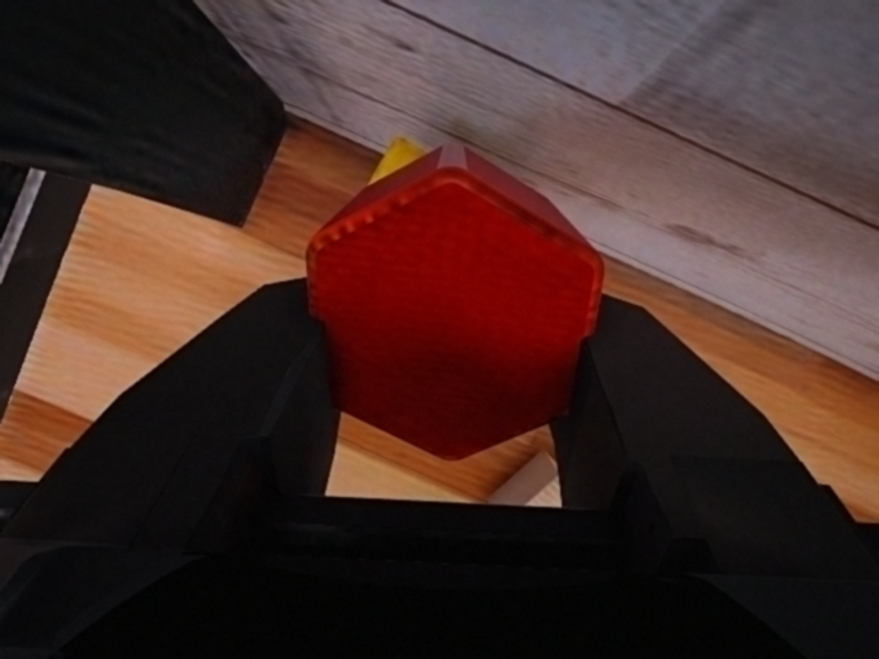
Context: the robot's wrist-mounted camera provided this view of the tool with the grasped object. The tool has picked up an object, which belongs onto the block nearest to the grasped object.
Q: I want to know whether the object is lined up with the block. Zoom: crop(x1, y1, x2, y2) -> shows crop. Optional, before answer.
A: crop(300, 50, 680, 430)
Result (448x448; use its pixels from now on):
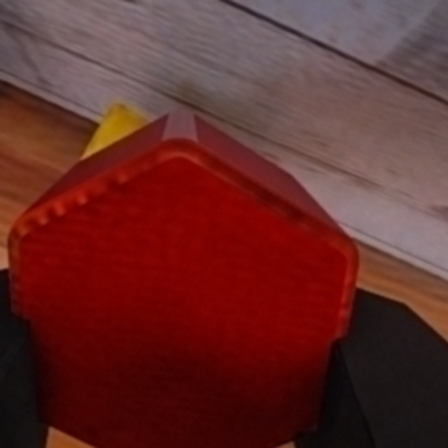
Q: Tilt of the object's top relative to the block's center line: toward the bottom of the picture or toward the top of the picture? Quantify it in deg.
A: down, 18°
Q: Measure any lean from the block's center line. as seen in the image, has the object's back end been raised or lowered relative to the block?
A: it's been lowered.
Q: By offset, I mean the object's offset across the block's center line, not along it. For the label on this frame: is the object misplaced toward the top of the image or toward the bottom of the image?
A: Bottom
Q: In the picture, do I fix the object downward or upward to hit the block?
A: Fix it upward in the picture.
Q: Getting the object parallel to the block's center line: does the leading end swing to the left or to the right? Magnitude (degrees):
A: left, 2°
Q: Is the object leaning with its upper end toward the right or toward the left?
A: Its upper end is leaning toward the left.
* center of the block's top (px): (141, 209)
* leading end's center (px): (180, 238)
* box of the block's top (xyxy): [35, 98, 249, 317]
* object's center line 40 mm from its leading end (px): (178, 332)
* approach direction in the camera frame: [0.00, -0.10, 1.00]
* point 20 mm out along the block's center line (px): (137, 196)
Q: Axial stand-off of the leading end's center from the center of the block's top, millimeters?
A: Unclear when looking along the axis: probably 1 to 14 mm. A side view would help.
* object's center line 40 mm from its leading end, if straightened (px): (189, 220)
